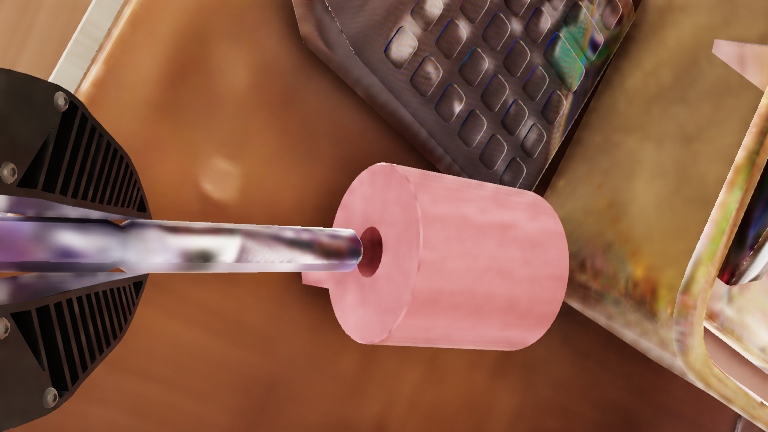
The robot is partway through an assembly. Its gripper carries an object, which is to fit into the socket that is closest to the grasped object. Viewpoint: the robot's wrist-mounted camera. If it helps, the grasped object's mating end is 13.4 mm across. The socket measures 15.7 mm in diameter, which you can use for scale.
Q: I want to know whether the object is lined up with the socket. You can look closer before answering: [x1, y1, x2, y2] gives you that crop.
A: [160, 130, 410, 380]
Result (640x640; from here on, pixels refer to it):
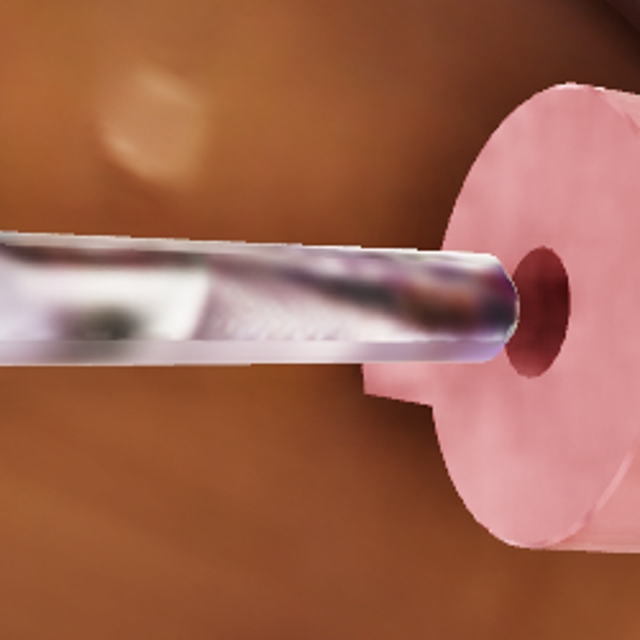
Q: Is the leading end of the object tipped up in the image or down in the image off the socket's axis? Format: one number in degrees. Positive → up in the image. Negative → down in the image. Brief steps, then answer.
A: Leading end at [502, 308]
50 mm back along its center line: [96, 300]
If it were straight, that would be at [97, 259]
The difference has a component of 41.4 px down in the image
At about 9.38 px/mm, that's 41.4 / 9.38 = 4.4 mm
Its tail end leans asin(4.4 / 50) = 5° that way, so its leading end points up in the image
Final answer: 5
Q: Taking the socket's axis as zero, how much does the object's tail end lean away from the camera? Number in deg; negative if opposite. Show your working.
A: If it were straight, the object would be seen about 61° from end-on
It's seen about 60° from end-on
Its tail end leans 61 - 60 = 1° towards the camera, so its leading end points away from the camera
Final answer: -1
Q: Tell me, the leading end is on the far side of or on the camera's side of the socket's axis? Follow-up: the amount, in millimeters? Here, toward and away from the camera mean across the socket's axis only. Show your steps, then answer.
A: Leading end at [502, 308], socket at [535, 312]
Gap along the axis ≈ 2.5 mm
Pushed straight in, it lands at [519, 310]
Its miss has a component of 15.9 px away from the camera
Scale that way ≈ 4.15 px/mm
Offset = 15.9 / 4.15 = 3.8 mm
Final answer: 3.8 mm to the far side
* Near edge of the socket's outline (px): [569, 316]
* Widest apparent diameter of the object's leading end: 91 px
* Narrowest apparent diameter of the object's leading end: 46 px
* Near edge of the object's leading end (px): [525, 310]
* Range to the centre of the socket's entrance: 22.6 cm
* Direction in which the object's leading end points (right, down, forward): [0.84, 0.04, 0.53]
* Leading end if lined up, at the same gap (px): [517, 310]
